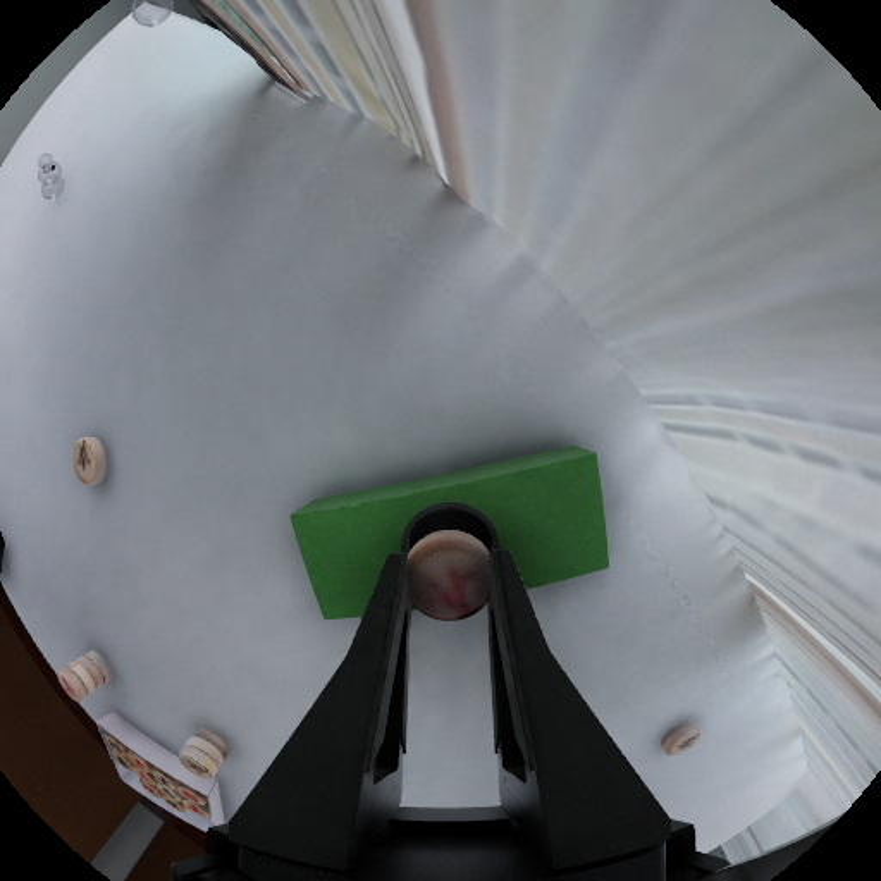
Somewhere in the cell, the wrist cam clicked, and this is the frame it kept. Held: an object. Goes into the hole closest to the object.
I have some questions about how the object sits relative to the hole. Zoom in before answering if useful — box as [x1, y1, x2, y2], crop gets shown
[380, 460, 560, 640]
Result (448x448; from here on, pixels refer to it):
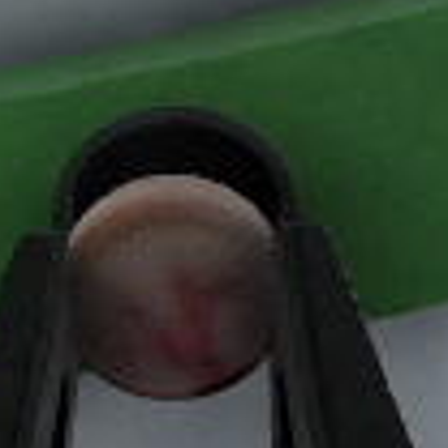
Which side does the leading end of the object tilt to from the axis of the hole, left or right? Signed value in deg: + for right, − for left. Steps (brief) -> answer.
Leading end at [173, 274]
10 mm back along its center line: [172, 306]
If it were straight, that would be at [171, 311]
The difference has a component of 1.2 px right
At about 9.14 px/mm, that's 1.2 / 9.14 = 0.1 mm
Its tail end leans asin(0.1 / 10) = 1° that way, so its leading end points left
So: -1
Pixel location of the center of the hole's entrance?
[175, 223]
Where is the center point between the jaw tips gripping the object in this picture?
[173, 250]
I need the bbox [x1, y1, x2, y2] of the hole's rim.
[66, 121, 283, 317]
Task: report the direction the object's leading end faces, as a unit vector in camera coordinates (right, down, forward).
[0.03, -0.03, 1.00]
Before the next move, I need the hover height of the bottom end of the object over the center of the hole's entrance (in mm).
11.9
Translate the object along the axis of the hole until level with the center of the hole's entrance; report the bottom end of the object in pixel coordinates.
[174, 236]
